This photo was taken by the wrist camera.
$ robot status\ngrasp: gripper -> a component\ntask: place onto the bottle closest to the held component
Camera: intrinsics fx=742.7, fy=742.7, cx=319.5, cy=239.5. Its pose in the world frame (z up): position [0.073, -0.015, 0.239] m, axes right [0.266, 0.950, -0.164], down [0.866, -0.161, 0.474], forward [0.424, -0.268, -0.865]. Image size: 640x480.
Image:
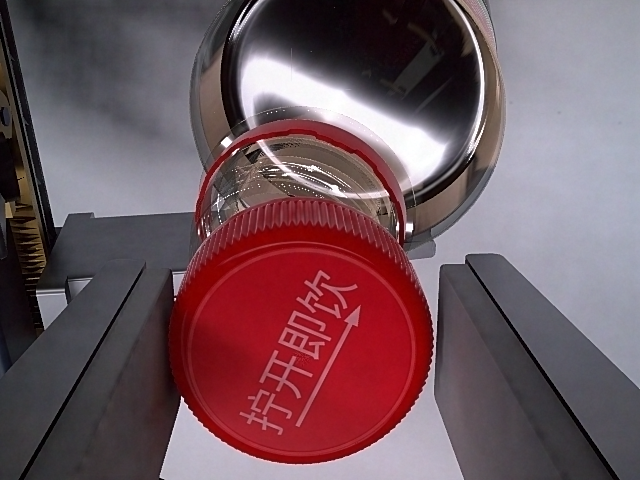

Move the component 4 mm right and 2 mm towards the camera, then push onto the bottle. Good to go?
Not yet. That move goes the wrong way. Tilt the component's back end 7° left and 14° away from the camera, pivoting on its leading end. Shift the component 4 mm left and 2 mm towards the camera. Then push it straight on.
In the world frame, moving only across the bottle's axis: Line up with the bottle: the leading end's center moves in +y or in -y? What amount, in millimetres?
-y, 2 mm
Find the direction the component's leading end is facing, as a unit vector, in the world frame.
[0.14, -0.24, -0.96]
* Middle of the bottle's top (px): (281, 271)
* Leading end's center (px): (300, 311)
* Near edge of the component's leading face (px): (338, 200)
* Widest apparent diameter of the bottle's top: 196 px
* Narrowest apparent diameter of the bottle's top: 163 px
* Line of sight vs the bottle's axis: 33°
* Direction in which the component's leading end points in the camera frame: [-0.04, -0.30, 0.95]
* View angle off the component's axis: 23°
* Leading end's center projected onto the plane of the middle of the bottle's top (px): (307, 291)
